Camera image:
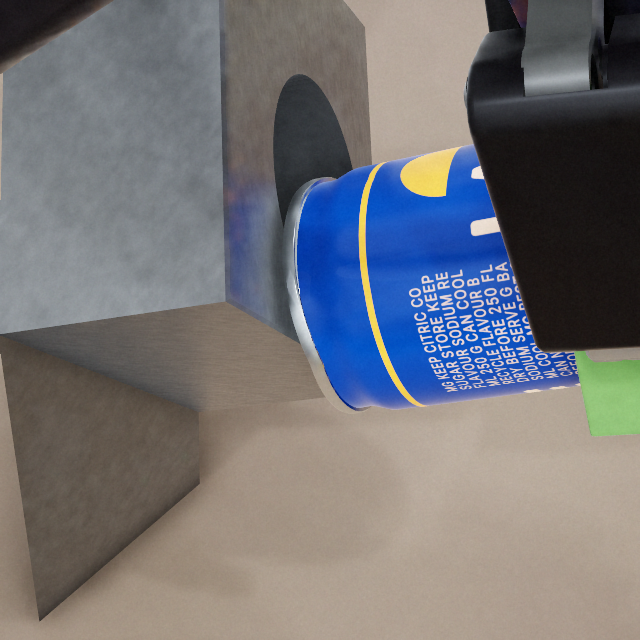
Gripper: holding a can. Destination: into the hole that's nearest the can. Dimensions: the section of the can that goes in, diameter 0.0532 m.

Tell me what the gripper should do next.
Swing the can's tail end 3 degrees away from the camera, pivoting on its leading end. Shift the can 23.0 mm up in the image and 11.1 mm away from the camera. Then guide it straight in.
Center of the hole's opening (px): (320, 194)
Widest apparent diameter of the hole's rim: 243 px
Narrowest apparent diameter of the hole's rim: 79 px
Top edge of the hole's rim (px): (301, 74)
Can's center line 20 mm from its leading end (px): (415, 282)
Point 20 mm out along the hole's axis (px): (404, 180)
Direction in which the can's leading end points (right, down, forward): [-0.91, 0.15, 0.39]
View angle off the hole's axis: 71 degrees
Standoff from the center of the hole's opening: 2.4 mm
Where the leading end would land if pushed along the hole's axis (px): (320, 298)
